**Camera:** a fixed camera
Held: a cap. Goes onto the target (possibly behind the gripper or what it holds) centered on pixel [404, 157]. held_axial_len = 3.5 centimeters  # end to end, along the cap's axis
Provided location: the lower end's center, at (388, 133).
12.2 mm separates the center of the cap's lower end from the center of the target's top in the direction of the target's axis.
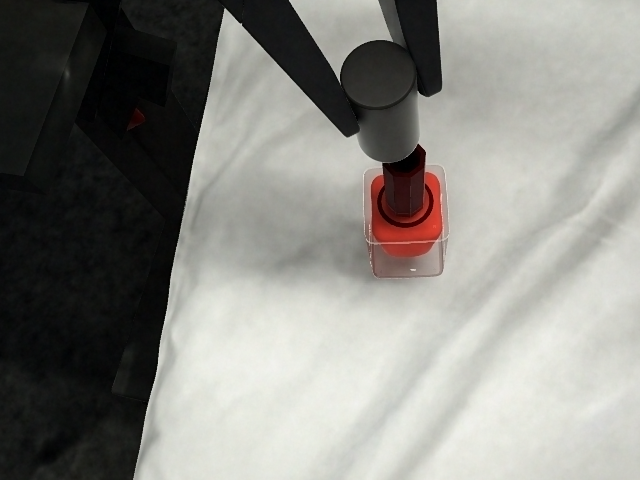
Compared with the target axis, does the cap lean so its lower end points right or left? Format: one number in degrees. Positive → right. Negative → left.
2
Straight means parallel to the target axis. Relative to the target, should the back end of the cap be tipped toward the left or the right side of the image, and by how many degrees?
Toward the right side, 2 degrees
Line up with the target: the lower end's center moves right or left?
right
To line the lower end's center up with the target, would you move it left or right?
right
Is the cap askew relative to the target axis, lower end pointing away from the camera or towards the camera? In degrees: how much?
6° away
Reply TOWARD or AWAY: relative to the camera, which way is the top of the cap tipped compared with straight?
TOWARD
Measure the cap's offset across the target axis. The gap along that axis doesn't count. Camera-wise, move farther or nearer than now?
Nearer
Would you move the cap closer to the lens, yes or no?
Yes
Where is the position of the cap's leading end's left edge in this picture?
(357, 136)
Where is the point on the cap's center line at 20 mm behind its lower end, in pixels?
(382, 101)
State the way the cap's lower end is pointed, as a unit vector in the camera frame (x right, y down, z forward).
[0.17, 0.23, 0.96]
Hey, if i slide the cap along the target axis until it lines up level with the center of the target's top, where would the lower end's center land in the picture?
(390, 154)
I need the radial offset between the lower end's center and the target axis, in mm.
4.2
